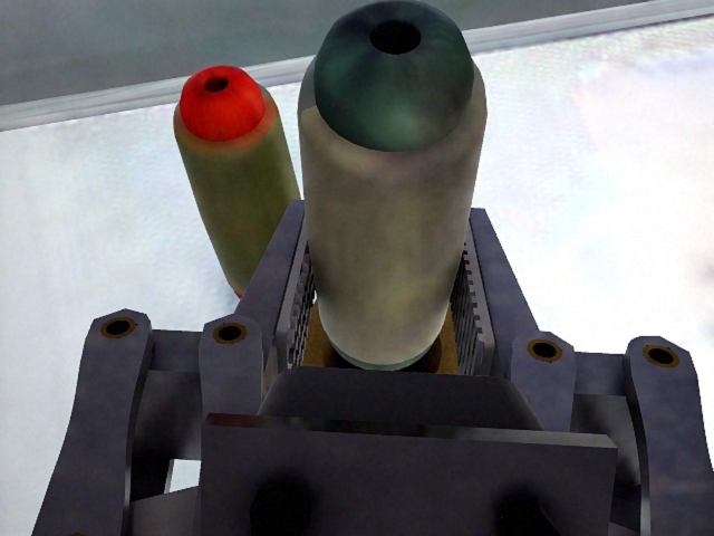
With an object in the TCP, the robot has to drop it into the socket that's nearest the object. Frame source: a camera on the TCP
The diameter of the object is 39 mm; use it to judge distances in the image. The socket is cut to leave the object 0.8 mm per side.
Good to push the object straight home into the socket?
Not yet. Swing the object's top 5° away from the camera, pivoting on its leading end. Move the object 0.0042 m toward the camera. Then push it straight in.
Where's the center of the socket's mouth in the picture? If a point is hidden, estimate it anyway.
(381, 347)
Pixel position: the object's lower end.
(381, 315)
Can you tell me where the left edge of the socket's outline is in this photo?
(321, 345)
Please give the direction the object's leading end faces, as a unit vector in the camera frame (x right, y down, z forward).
[0.02, 0.44, 0.90]
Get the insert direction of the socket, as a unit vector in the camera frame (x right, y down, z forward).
[0.03, 0.52, 0.86]
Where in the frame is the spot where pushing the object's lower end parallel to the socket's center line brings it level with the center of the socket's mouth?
(381, 335)
